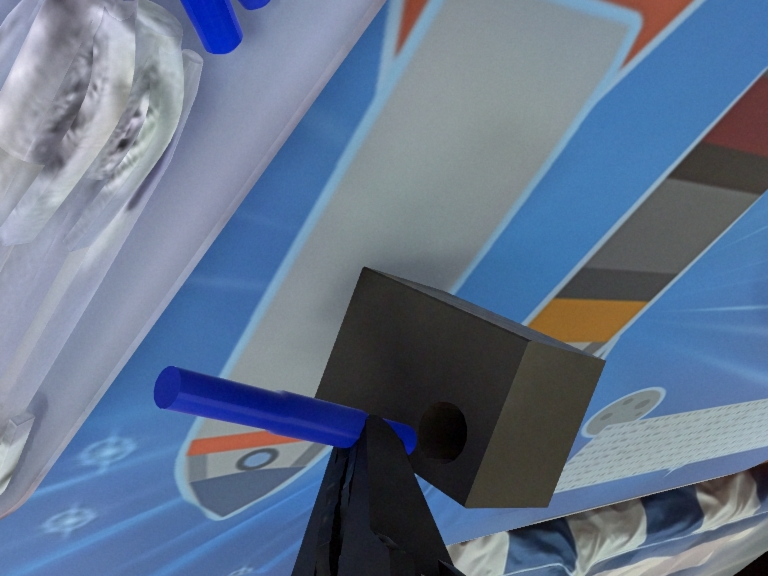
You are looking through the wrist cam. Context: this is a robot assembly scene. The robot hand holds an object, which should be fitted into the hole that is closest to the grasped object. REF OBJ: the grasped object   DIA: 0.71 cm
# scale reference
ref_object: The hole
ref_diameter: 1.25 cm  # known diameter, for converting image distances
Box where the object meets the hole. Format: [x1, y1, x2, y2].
[270, 346, 500, 576]
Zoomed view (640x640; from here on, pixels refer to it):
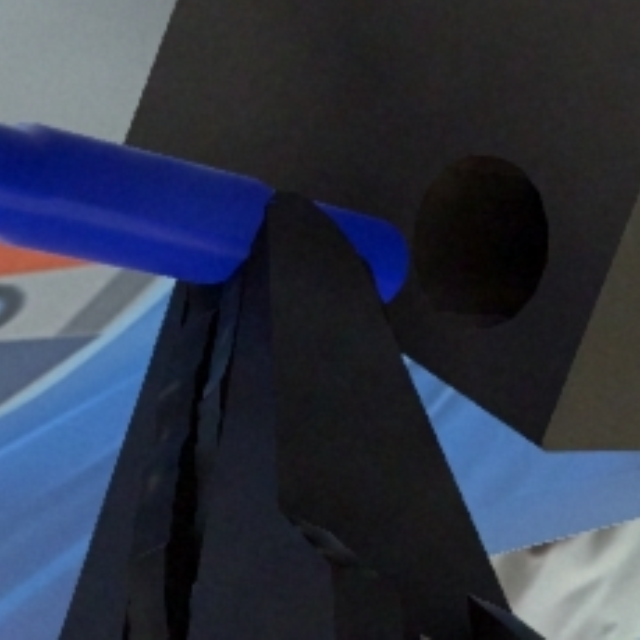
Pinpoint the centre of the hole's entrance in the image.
(478, 240)
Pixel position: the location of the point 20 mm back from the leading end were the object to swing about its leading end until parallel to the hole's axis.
(175, 248)
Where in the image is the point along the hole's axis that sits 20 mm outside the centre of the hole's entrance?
(291, 221)
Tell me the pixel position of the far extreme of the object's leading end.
(349, 261)
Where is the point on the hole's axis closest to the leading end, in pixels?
(386, 231)
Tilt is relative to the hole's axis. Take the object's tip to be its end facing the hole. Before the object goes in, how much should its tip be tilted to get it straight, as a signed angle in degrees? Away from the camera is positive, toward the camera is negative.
-3°
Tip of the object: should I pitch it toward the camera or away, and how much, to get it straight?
Toward, 3°
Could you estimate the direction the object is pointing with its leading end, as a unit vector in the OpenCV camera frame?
[0.63, 0.28, 0.73]
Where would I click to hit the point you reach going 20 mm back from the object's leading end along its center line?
(190, 221)
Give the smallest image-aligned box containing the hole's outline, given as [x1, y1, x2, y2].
[412, 154, 549, 329]
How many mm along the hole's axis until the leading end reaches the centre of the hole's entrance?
10.3 mm
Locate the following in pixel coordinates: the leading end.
(383, 265)
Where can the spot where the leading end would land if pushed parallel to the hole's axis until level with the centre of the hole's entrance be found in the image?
(475, 273)
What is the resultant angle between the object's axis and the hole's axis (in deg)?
6
